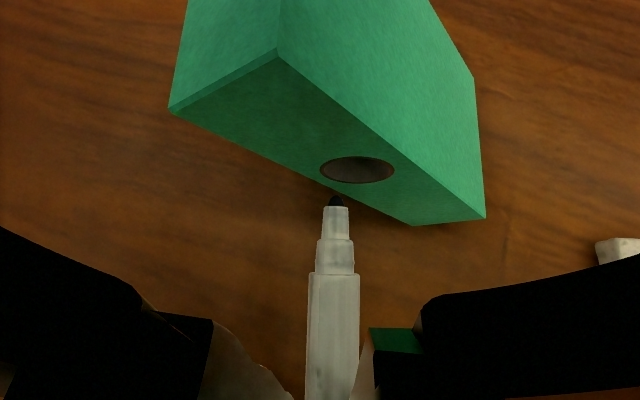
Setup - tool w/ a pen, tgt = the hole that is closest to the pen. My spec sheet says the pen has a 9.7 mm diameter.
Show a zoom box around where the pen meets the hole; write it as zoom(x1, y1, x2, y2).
zoom(160, 90, 470, 400)
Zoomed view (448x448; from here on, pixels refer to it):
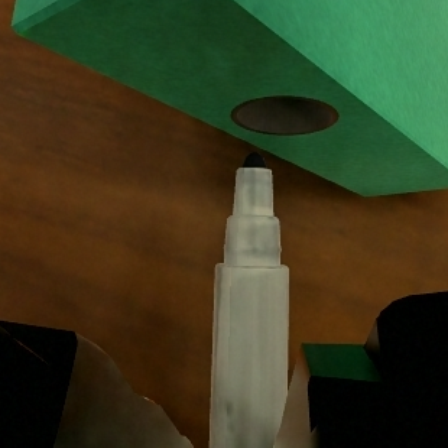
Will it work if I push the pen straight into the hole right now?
No. Swing the pen's tail end 8° to the near side, pivoting on its leading end. Shift the pen 4 mm right and 3 mm to the near side. Then slide it straight in.
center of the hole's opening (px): (284,117)
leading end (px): (254,152)
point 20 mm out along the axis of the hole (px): (281,272)
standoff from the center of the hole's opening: 4 mm
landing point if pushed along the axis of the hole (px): (255,125)
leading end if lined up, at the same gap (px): (283,145)
